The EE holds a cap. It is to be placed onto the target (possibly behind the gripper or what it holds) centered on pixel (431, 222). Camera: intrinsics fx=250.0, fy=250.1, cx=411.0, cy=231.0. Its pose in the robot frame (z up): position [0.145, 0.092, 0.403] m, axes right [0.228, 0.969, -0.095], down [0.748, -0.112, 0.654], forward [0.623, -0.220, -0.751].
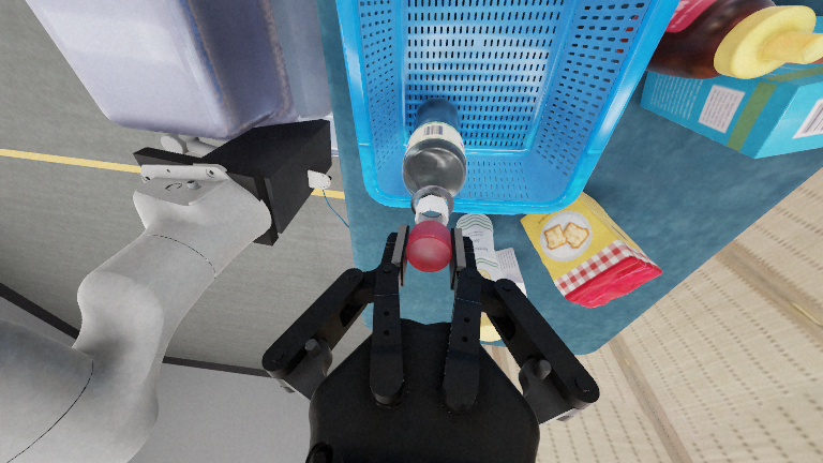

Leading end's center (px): [429, 238]
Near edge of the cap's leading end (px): [431, 220]
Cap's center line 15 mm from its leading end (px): [429, 250]
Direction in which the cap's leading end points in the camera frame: [0.10, -0.47, 0.88]
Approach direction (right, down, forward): [0.09, -0.65, 0.75]
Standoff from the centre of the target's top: 9.9 mm
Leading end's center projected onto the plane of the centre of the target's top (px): [430, 229]
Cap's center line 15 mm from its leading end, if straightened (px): [429, 254]
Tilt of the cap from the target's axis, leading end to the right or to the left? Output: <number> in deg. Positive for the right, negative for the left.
+1
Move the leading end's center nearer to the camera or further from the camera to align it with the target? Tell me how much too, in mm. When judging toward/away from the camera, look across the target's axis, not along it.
7.5 mm nearer
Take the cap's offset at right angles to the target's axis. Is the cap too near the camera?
No
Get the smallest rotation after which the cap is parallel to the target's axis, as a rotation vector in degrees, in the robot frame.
[2, 13, 0]
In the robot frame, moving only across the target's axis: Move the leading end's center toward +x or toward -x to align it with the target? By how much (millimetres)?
7.2 mm -x
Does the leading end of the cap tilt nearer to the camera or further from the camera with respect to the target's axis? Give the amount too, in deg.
13 degrees further
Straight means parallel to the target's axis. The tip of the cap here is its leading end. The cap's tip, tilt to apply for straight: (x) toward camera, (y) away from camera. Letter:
x
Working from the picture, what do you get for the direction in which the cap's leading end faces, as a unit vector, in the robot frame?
[0.22, -0.04, -0.97]
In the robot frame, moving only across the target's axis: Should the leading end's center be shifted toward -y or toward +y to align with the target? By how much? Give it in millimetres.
1.9 mm +y
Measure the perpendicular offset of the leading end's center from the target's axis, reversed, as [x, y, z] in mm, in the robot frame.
[-7.2, 1.9, 0.0]
